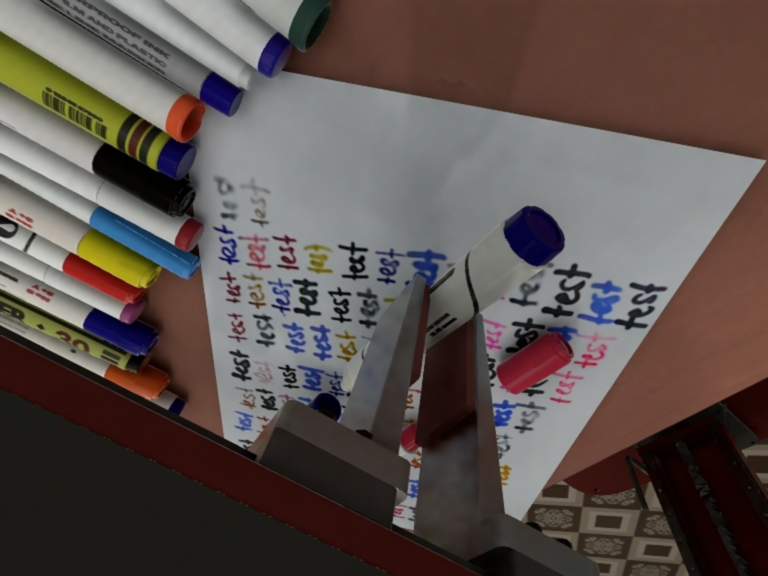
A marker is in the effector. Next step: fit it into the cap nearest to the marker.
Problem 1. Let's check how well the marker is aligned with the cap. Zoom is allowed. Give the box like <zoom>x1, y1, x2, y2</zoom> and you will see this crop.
<zoom>290, 340, 390, 440</zoom>
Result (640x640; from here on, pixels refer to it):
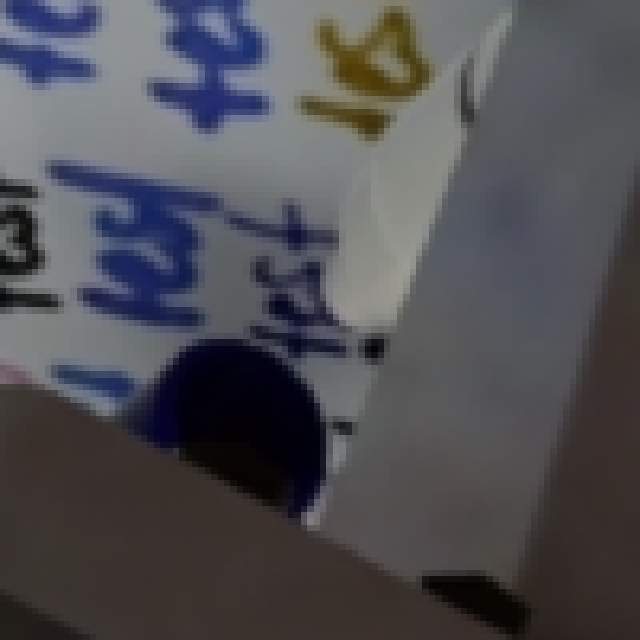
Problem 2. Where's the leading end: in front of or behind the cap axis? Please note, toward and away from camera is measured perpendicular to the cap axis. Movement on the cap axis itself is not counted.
in front
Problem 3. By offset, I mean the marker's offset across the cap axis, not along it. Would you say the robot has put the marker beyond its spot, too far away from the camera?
No
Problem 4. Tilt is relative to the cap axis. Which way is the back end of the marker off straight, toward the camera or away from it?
Toward the camera, by 15.9°.
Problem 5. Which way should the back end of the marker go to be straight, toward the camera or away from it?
Away from the camera, by 15.9°.
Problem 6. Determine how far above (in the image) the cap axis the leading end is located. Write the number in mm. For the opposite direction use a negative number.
3.0
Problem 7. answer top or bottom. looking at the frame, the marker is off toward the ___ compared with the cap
top
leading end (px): [325, 316]
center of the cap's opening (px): [248, 428]
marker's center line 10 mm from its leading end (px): [377, 275]
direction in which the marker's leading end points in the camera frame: [-0.46, 0.48, 0.75]
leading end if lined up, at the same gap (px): [363, 337]
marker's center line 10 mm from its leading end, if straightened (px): [400, 256]
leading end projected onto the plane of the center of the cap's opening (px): [211, 409]
